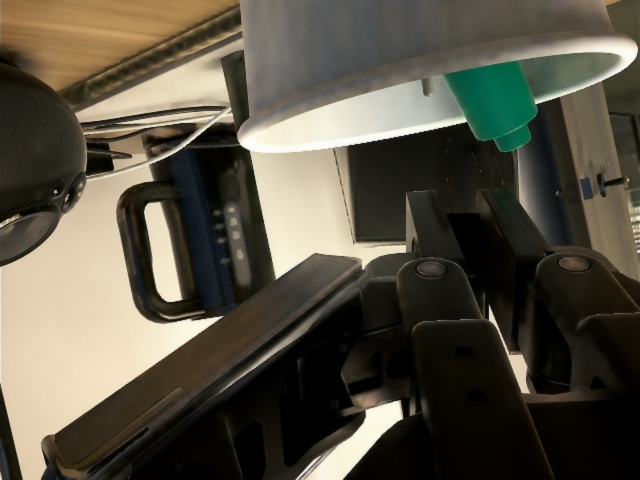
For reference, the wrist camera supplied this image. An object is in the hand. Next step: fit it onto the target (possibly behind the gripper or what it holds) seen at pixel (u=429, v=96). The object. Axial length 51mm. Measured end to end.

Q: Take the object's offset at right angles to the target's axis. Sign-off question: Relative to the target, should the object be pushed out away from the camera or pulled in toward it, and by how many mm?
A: Out away from the camera, 3 mm
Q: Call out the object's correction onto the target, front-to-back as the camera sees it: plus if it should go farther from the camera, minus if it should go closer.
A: +3 mm
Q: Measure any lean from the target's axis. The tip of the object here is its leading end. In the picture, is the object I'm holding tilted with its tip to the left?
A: No
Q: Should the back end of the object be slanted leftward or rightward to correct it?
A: It should be slanted rightward.
